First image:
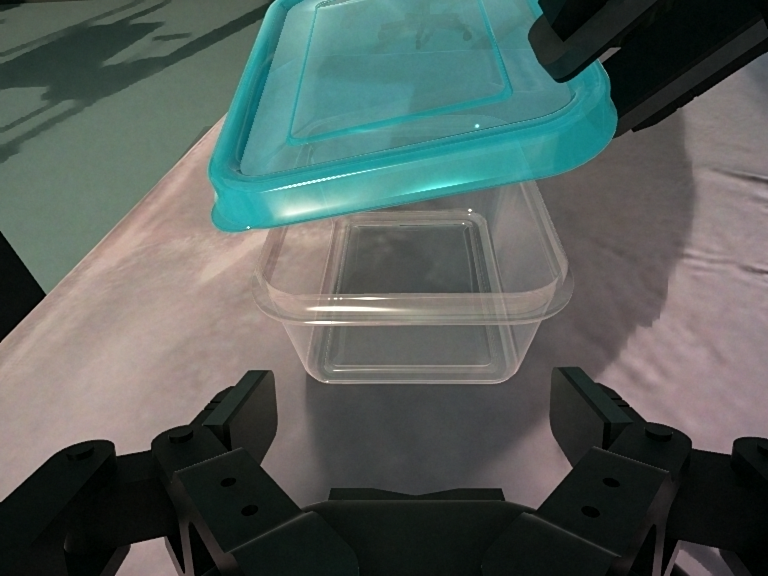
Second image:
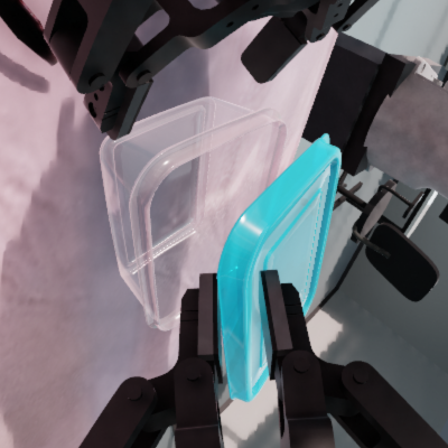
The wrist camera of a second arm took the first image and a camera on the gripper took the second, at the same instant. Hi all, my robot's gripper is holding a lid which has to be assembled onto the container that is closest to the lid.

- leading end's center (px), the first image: (396, 63)
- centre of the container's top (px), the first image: (408, 182)
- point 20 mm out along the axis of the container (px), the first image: (407, 133)
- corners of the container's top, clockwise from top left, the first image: (310, 119), (508, 112), (585, 296), (239, 299)
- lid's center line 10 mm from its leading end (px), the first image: (390, 33)
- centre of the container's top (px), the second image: (218, 235)
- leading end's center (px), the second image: (276, 280)
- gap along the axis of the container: 43 mm
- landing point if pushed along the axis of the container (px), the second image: (221, 237)
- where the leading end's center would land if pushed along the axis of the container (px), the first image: (399, 177)
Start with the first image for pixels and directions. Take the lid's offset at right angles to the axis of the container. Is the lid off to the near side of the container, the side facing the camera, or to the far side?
far
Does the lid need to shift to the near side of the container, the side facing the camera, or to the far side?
near
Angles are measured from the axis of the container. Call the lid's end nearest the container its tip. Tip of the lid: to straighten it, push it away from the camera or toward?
Toward
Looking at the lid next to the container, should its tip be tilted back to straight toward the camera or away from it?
Its tip should be tilted back toward the camera.
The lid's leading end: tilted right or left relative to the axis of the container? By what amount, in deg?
10.7° right
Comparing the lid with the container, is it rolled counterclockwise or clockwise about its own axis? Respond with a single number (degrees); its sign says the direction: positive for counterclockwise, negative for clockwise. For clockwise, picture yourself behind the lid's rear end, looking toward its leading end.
0.9
